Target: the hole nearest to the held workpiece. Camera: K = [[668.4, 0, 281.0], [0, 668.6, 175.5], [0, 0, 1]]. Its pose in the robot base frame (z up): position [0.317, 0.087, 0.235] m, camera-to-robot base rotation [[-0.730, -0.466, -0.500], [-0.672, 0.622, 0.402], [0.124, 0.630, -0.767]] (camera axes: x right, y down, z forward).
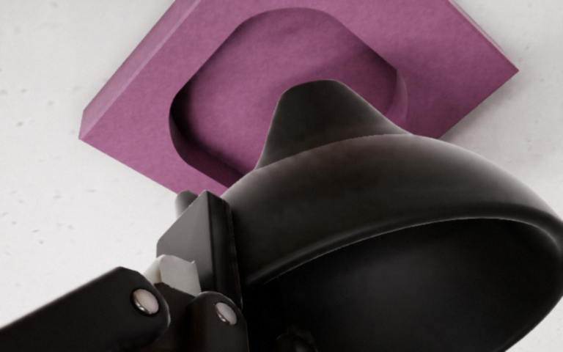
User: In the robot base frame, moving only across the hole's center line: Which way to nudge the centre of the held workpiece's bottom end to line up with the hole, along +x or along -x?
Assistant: -x

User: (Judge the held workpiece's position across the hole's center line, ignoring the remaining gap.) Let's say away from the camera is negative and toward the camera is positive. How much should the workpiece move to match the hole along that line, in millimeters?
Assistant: -6 mm

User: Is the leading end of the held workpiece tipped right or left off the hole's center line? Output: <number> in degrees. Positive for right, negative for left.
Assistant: -7

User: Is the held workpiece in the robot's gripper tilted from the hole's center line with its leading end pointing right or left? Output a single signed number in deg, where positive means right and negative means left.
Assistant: -7

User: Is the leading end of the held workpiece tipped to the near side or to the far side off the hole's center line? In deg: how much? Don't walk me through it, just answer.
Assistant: near side, 12°

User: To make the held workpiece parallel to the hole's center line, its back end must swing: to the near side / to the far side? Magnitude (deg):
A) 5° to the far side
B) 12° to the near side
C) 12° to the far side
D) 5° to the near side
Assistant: B

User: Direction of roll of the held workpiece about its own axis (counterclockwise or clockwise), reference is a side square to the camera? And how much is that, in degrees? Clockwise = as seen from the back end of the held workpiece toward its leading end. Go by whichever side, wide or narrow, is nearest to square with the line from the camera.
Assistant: counterclockwise, 30°

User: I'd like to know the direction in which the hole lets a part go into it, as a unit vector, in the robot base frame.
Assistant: [0.00, 0.00, -1.00]

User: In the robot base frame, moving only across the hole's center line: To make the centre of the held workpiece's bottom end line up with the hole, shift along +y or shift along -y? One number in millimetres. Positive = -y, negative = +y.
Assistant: -4

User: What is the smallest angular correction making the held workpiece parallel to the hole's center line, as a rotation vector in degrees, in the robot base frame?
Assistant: [2, 14, 0]

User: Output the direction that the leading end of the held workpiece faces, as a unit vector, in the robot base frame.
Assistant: [0.24, -0.03, -0.97]
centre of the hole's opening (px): (290, 119)
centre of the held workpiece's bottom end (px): (306, 179)
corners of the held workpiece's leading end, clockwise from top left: (153, 213), (311, 61), (448, 148), (303, 262)
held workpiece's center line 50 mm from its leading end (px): (357, 307)
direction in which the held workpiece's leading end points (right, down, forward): [-0.27, -0.74, 0.61]
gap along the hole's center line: 44 mm
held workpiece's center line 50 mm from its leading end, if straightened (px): (334, 293)
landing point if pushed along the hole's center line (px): (289, 107)
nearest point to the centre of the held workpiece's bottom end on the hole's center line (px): (307, 192)
